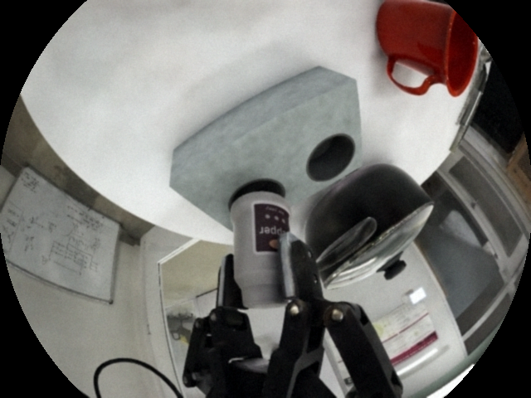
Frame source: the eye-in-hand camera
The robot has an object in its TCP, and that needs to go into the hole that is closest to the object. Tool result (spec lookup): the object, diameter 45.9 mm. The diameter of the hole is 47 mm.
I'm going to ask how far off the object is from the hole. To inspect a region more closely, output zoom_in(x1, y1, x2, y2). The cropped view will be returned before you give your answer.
zoom_in(140, 130, 400, 390)
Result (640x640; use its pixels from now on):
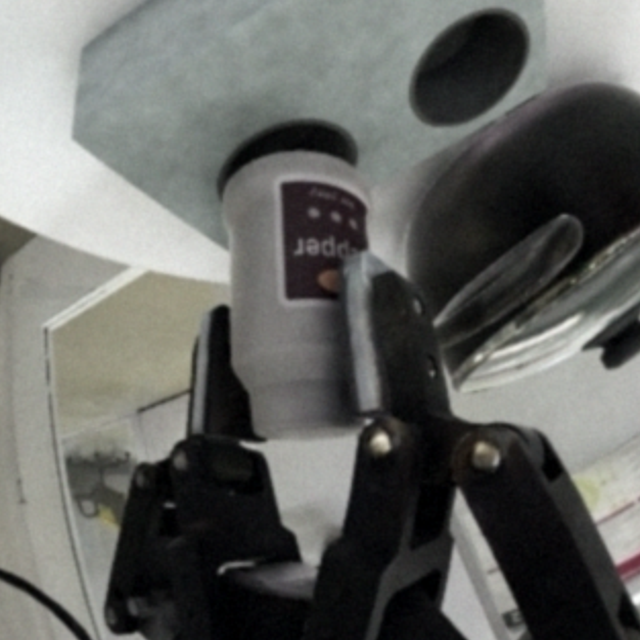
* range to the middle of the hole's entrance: 15.6 cm
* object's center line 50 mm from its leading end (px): (302, 357)
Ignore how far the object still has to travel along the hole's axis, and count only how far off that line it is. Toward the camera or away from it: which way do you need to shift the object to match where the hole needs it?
Away
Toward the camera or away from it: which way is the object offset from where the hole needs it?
Toward
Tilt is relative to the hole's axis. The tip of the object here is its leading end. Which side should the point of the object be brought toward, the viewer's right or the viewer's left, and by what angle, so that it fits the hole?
The viewer's left, 15°
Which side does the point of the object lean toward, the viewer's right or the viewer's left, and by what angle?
The viewer's right, 15°
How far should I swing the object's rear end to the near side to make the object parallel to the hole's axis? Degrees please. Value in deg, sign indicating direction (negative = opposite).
-4
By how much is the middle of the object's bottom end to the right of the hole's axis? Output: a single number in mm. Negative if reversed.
-0.6
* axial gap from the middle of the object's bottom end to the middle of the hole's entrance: 15.9 mm
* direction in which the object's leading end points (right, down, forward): [-0.04, -0.75, 0.66]
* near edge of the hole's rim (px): (272, 130)
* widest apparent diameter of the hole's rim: 135 px
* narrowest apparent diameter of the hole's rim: 85 px
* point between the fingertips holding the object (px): (297, 288)
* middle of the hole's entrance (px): (289, 175)
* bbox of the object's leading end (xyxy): [223, 148, 369, 239]
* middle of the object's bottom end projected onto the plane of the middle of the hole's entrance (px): (282, 163)
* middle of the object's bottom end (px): (297, 199)
